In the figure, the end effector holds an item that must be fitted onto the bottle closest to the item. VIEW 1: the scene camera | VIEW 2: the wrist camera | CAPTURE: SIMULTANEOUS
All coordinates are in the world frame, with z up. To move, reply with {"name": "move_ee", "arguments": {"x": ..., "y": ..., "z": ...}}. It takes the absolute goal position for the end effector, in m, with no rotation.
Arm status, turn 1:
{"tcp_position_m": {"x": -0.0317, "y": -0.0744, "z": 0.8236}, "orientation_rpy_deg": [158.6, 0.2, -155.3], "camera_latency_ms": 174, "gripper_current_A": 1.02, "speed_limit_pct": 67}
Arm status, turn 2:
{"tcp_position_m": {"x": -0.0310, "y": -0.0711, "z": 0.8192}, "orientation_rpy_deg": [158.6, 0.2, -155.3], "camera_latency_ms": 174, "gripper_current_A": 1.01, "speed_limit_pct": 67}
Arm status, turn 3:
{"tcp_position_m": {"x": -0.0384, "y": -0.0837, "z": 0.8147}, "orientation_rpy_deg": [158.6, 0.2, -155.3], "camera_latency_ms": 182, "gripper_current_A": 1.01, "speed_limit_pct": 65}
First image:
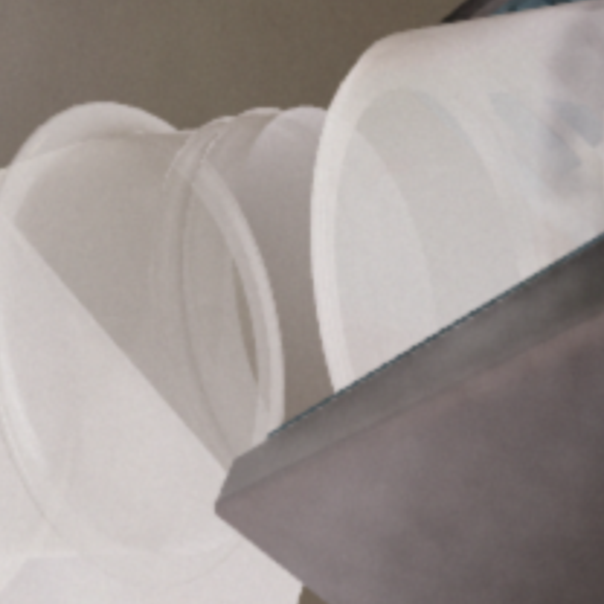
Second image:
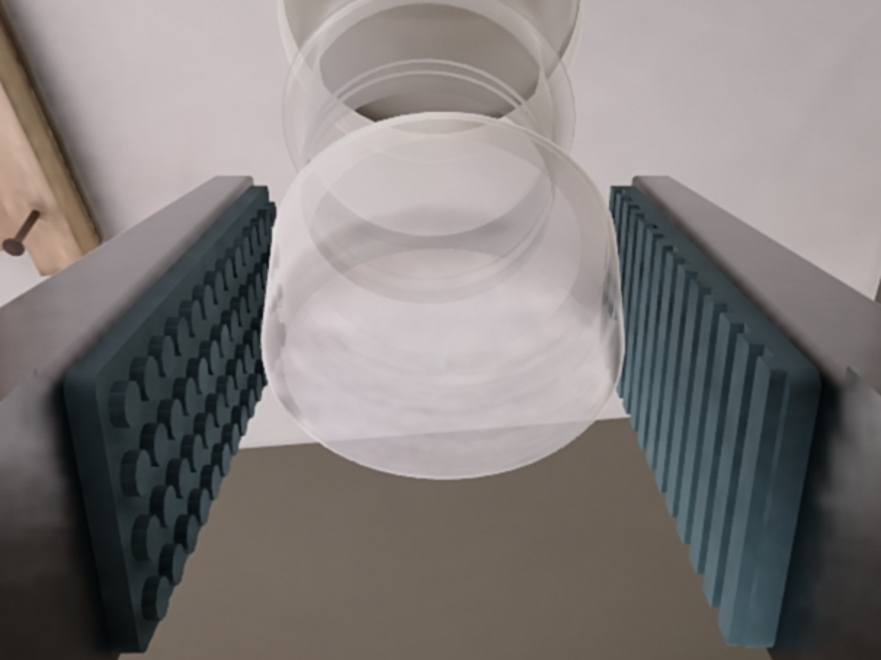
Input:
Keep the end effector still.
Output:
{"name": "move_ee", "arguments": {"x": -0.0384, "y": -0.0837, "z": 0.8147}}

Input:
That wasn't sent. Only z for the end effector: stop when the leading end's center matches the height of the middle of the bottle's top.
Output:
{"name": "move_ee", "arguments": {"x": -0.0384, "y": -0.0837, "z": 0.8051}}

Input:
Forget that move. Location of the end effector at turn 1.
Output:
{"x": -0.0317, "y": -0.0744, "z": 0.8236}
